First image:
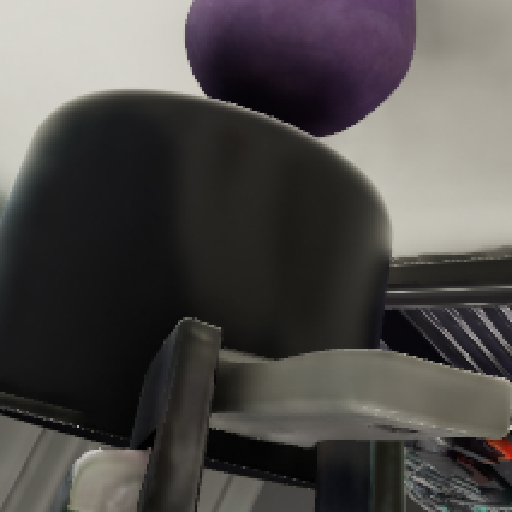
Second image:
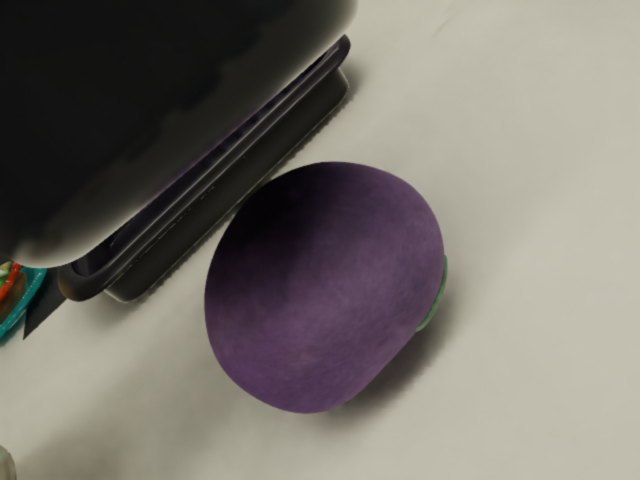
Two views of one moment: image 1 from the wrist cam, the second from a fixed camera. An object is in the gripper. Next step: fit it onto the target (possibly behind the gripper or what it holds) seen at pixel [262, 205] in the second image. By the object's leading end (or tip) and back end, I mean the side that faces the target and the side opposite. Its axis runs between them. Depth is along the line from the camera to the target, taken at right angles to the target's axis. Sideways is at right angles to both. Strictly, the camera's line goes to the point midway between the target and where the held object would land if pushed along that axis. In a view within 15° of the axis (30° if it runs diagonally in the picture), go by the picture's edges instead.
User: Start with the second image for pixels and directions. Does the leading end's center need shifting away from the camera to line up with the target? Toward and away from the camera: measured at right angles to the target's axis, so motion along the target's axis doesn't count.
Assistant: No

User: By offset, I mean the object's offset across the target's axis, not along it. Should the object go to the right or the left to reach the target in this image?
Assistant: The left

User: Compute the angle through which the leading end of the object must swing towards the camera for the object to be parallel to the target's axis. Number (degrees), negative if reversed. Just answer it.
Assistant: -16.1

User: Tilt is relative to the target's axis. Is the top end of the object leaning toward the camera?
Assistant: No
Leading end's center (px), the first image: [217, 164]
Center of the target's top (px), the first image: [247, 103]
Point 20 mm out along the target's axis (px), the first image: [218, 152]
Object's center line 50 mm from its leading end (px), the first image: [170, 330]
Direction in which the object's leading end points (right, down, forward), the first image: [0.24, -0.94, 0.23]
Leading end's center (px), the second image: [215, 141]
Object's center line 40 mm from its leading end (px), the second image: [101, 9]
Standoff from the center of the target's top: 21.1 mm
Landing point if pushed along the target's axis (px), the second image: [265, 195]
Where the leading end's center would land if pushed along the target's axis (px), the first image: [247, 112]

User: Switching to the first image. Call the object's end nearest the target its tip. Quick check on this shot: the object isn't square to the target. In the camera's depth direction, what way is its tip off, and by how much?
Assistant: Toward the camera, 10.4°

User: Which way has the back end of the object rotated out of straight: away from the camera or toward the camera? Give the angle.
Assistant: Away from the camera, 10.4°

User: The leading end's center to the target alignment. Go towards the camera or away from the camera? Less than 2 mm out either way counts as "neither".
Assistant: Towards

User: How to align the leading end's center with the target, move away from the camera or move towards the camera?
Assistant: Towards
